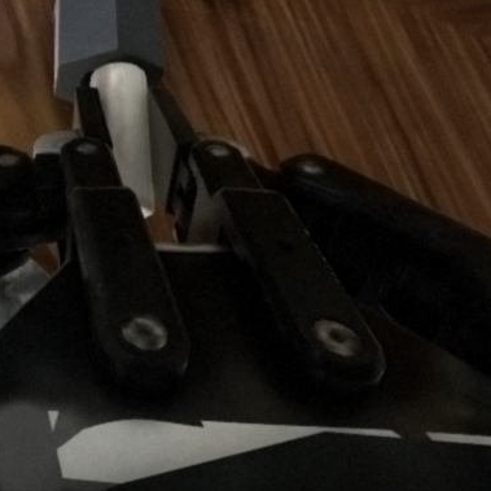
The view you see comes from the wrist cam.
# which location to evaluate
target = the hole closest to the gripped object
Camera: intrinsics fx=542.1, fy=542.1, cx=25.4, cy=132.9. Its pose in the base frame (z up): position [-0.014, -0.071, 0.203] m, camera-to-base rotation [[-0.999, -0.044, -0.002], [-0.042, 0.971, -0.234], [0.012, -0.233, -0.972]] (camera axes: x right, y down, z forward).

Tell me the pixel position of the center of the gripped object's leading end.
[116, 74]
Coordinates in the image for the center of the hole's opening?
[107, 83]
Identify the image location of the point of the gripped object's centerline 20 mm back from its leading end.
[119, 131]
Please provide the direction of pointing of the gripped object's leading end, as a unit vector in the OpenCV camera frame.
[0.02, -0.92, 0.39]
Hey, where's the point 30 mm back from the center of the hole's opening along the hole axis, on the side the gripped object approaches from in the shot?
[110, 165]
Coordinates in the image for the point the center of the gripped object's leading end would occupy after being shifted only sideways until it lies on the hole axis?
[107, 89]
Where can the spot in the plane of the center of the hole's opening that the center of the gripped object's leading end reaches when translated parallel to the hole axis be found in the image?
[116, 68]
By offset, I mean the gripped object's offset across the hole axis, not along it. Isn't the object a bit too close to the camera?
Yes
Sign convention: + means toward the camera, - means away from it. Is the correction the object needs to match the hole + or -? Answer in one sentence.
The correction is -.
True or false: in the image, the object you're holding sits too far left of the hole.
False
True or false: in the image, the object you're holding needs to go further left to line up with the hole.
True
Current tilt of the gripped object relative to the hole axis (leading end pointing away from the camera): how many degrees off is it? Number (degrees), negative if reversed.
-4
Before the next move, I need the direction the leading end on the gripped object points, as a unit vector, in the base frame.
[0.02, -0.99, -0.17]
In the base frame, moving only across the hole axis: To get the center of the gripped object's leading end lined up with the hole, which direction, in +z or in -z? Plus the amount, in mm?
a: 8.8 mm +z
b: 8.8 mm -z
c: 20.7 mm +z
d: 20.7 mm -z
b
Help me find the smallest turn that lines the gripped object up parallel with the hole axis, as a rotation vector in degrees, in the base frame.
[4, 0, -1]
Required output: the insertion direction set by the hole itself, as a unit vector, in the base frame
[0.00, -0.97, -0.23]
